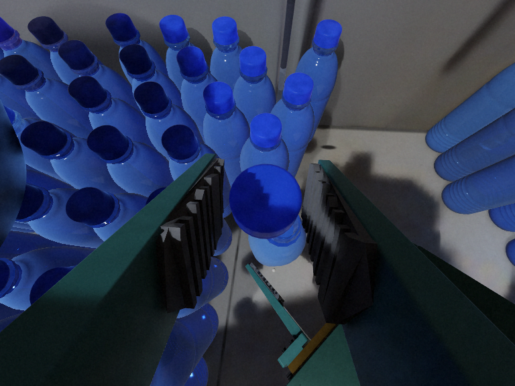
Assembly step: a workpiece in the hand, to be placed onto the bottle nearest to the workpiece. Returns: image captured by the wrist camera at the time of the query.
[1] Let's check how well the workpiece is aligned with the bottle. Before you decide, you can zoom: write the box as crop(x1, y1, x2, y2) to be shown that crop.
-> crop(220, 160, 340, 280)
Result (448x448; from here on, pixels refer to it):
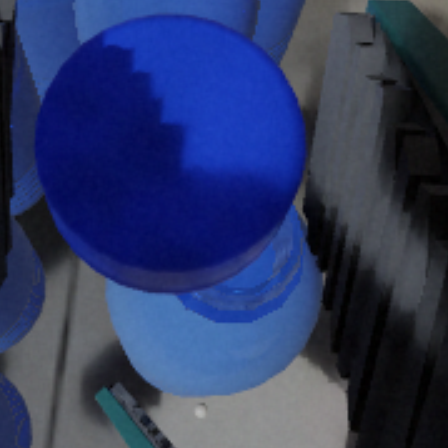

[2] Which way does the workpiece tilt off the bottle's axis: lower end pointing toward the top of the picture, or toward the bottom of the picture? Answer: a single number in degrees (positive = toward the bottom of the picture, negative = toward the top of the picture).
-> 1

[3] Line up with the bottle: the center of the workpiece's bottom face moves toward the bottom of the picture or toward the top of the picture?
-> Up

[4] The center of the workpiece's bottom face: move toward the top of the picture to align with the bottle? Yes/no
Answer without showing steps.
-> Yes

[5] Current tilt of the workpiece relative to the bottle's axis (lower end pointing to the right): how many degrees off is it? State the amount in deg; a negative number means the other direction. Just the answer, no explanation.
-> 0
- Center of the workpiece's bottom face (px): [167, 169]
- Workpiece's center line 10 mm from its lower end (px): [169, 141]
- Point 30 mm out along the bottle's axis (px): [261, 192]
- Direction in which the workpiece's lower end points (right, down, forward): [0.01, 0.35, 0.94]

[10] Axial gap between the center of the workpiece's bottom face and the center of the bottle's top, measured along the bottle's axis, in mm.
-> Hard to tell from nearly end-on: roughly 46 to 62 mm. A look from the side would help.
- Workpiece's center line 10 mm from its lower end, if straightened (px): [170, 142]
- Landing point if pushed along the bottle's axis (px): [159, 257]
